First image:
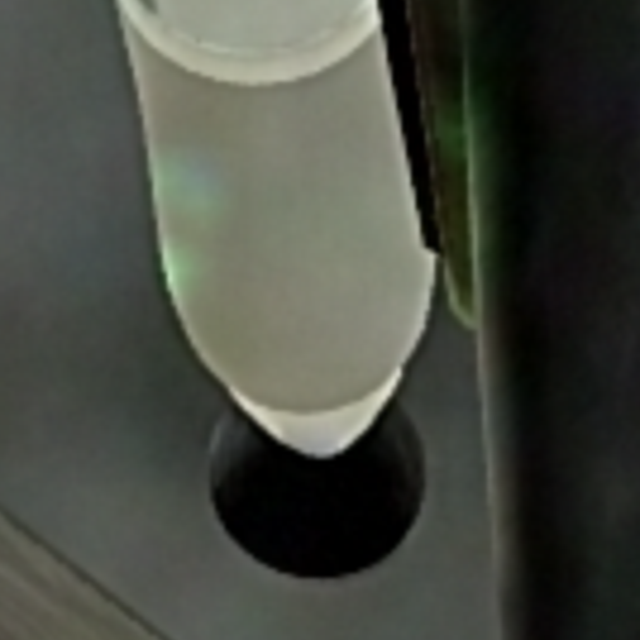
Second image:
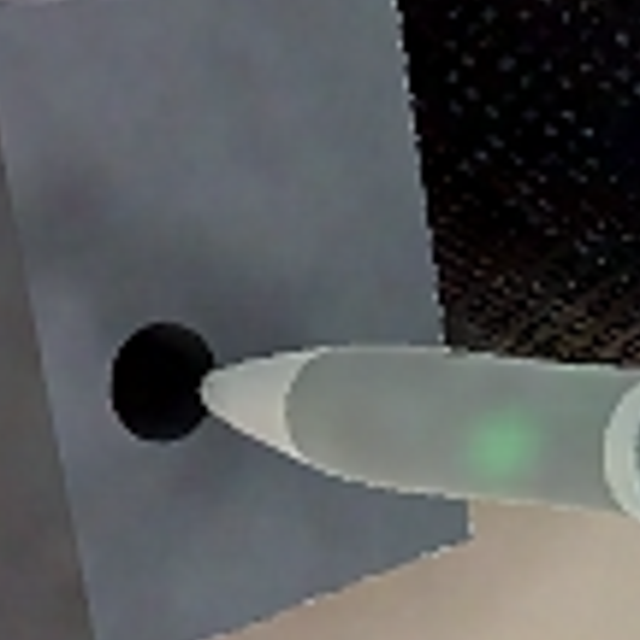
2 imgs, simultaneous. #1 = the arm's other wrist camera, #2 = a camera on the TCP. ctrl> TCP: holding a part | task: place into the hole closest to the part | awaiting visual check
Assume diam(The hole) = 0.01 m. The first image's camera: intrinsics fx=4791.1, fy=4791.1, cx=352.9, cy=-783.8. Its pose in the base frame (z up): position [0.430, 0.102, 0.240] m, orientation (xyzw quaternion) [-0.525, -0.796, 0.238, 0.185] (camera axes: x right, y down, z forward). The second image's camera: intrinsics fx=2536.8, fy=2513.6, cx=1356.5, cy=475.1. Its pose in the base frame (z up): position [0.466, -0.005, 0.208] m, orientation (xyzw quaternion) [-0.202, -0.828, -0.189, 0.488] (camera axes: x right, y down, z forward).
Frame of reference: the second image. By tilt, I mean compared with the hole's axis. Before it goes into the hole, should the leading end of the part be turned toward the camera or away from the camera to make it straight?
toward
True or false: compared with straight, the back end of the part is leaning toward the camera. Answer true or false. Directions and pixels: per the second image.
true
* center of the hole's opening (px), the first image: (316, 471)
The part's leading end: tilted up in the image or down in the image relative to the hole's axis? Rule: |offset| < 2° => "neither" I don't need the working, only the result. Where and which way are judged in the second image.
neither
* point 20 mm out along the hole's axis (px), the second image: (338, 408)
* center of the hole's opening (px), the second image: (164, 382)
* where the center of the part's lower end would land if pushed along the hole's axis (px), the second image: (163, 383)
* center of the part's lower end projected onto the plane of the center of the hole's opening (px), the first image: (315, 474)
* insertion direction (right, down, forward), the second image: [-0.88, -0.12, 0.45]
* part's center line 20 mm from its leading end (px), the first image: (300, 260)
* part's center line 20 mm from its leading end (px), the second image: (378, 412)
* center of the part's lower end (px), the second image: (217, 391)
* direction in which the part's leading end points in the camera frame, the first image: [0.04, 0.54, 0.84]
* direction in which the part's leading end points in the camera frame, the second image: [-0.84, -0.10, 0.53]
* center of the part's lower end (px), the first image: (320, 421)
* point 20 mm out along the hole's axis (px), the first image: (334, 300)
